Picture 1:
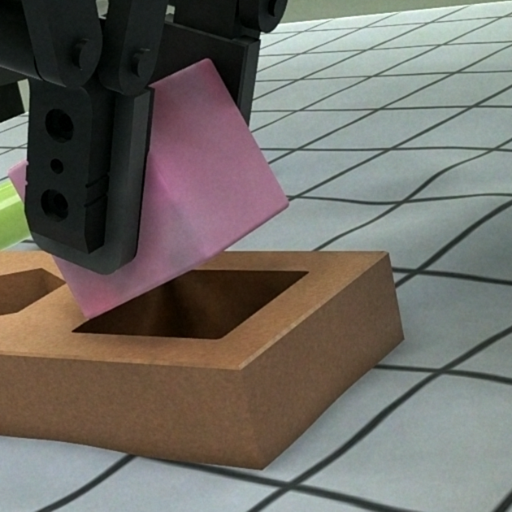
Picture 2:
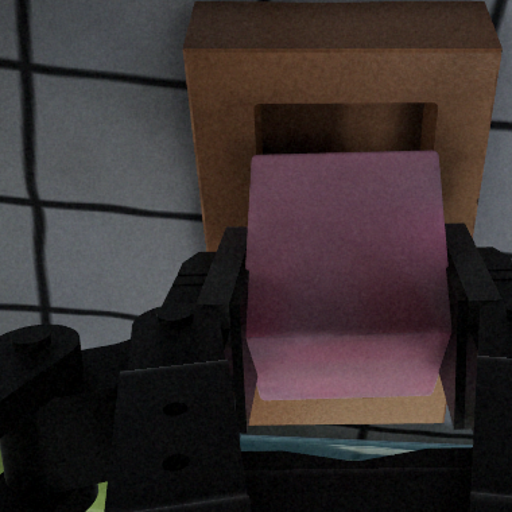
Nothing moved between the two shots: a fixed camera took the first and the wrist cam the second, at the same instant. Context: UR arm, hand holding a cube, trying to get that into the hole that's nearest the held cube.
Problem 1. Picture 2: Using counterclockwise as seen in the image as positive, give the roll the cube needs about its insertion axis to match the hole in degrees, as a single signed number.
-2

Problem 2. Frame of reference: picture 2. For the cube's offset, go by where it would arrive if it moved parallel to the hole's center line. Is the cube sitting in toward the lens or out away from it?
in

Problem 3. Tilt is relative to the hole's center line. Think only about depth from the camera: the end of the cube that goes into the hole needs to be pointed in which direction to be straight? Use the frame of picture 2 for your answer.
Away from the camera

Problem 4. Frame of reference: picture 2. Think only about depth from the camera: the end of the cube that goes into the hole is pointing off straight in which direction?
Toward the camera
